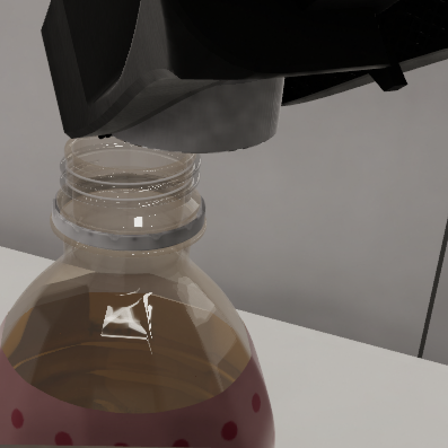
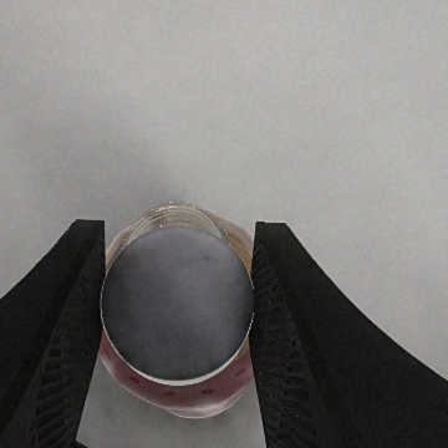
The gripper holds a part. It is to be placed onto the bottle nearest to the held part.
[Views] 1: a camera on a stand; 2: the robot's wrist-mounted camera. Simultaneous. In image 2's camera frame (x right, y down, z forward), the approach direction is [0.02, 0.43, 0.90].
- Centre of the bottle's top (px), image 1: (128, 145)
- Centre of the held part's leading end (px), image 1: (186, 122)
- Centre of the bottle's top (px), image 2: (174, 248)
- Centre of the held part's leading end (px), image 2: (179, 309)
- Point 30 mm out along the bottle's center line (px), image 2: (165, 205)
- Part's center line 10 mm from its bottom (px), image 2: (177, 299)
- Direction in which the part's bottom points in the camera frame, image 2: [-0.01, 0.44, 0.90]
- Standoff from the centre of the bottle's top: 9.4 mm
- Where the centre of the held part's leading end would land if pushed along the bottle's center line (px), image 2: (181, 317)
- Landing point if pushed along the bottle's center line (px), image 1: (183, 172)
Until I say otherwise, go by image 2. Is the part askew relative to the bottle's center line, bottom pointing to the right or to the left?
Left
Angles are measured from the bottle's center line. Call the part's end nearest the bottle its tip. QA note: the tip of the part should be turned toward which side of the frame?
Right
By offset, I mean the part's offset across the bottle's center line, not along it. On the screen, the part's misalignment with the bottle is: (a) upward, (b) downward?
(b) downward
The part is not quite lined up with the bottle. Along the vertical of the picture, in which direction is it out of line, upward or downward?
Downward
